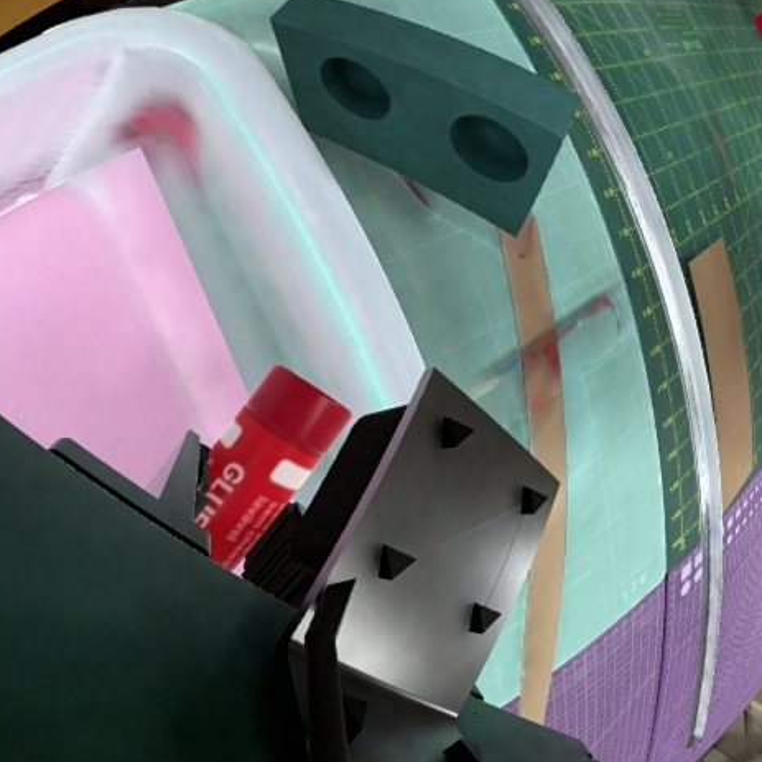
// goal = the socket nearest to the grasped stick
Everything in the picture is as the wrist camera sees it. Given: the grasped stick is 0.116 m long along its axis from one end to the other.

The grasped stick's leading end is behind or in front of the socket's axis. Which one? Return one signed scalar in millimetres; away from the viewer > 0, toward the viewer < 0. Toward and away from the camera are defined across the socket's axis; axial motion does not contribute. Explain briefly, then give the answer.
Leading end at (315, 387), socket at (488, 150)
Gap along the axis ≈ 98.4 mm
Pushed straight in, it lands at (474, 141)
Its miss has a component of 0.4 px away from the viewer
Scale that way ≈ 1.7 px/mm
Offset = 0.4 / 1.7 = 0.2 mm
Answer: +0.2
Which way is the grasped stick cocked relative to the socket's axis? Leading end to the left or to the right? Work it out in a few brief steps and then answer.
Leading end at (315, 387)
50 mm back along its center line: (219, 528)
If it were straight, that would be at (214, 527)
The difference has a component of 4.8 px to the right
At about 3.39 px/mm, that's 4.8 / 3.39 = 1.4 mm
Its rear end leans asin(1.4 / 50) = 2° that way, so its leading end points to the left
Answer: left
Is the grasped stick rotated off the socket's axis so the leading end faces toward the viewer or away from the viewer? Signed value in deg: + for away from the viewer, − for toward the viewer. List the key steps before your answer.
If it were straight, the grasped stick would be seen about 86° from end-on
It's seen about 89° from end-on
Its rear end leans 89 - 86 = 3° away from the viewer, so its leading end points toward the viewer
Answer: -3
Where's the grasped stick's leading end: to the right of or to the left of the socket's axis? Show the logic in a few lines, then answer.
Leading end at (315, 387), socket at (488, 150)
Gap along the axis ≈ 98.4 mm
Pushed straight in, it lands at (474, 141)
Its miss has a component of 15.9 px to the left
Scale that way ≈ 3.02 px/mm
Offset = 15.9 / 3.02 = 5.3 mm
Answer: left
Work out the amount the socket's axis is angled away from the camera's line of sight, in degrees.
53
